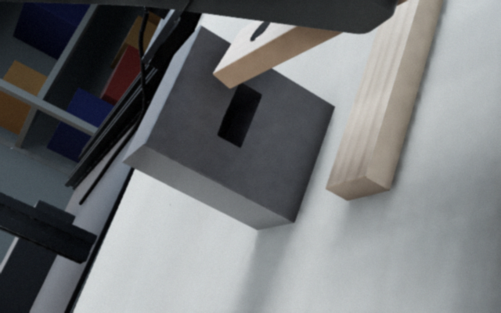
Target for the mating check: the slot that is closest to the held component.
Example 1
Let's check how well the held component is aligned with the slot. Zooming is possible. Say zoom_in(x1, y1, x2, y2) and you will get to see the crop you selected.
zoom_in(120, 0, 340, 220)
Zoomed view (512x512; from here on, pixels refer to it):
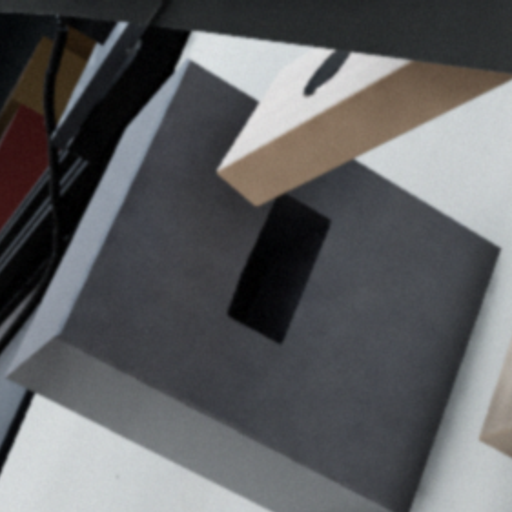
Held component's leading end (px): (268, 137)
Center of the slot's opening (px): (279, 266)
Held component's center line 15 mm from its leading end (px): (337, 97)
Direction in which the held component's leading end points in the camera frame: [-0.53, 0.15, 0.83]
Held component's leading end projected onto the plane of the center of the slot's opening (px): (226, 173)
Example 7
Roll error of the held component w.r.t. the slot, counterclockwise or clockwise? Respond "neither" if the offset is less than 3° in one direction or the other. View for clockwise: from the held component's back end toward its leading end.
Clockwise
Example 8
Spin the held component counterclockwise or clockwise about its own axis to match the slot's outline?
Counterclockwise
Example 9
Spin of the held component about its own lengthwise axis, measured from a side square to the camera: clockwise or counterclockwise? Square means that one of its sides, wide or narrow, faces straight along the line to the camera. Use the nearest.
Counterclockwise
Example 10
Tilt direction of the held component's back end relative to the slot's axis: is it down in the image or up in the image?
Down
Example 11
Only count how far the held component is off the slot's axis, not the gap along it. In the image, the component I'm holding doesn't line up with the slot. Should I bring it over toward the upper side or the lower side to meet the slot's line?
lower
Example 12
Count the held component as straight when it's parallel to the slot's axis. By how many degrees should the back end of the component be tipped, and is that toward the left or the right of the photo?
7.2°, toward the left.
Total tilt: 7.4°
